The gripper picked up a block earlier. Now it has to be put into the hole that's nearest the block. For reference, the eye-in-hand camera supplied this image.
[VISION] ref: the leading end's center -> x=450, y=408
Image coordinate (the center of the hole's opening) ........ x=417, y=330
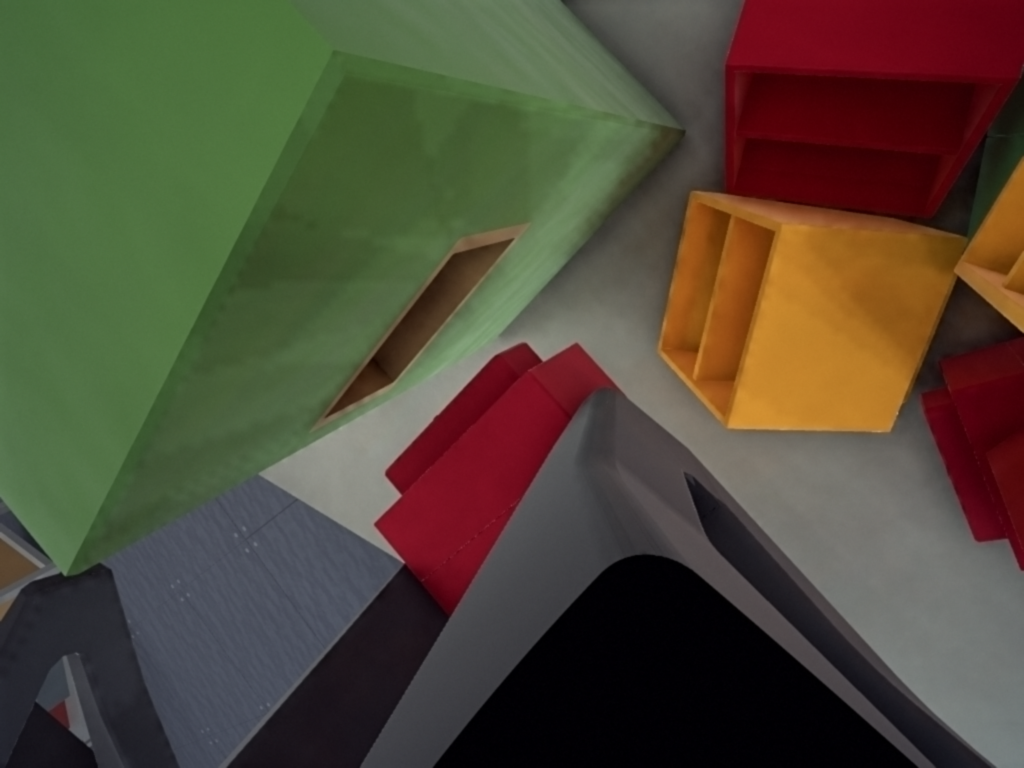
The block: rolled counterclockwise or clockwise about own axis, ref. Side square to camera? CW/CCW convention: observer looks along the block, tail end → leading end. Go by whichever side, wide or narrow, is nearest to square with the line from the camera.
Counterclockwise
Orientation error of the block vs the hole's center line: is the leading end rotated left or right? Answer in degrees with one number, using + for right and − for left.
1
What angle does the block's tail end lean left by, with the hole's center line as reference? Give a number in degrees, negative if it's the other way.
1
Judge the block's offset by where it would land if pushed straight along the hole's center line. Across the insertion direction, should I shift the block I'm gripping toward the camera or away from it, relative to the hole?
I should shift it away from the camera.
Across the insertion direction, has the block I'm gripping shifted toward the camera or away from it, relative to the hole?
It has shifted toward the camera.
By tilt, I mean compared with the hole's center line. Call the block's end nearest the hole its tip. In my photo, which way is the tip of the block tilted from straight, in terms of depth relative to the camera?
Away from the camera
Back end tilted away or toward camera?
toward
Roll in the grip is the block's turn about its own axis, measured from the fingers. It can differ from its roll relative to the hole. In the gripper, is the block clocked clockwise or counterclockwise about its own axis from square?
Counterclockwise
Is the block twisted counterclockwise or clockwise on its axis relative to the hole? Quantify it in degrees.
Clockwise, 3 degrees
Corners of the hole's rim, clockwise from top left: x=453, y=253, x=515, y=237, x=393, y=382, x=323, y=419
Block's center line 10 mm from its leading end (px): x=502, y=467
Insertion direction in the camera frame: [-0.67, -0.74, 0.06]
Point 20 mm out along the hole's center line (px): x=516, y=439
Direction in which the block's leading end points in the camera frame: [-0.66, -0.74, 0.10]
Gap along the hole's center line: 11 mm
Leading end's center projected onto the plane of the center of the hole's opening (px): x=392, y=342
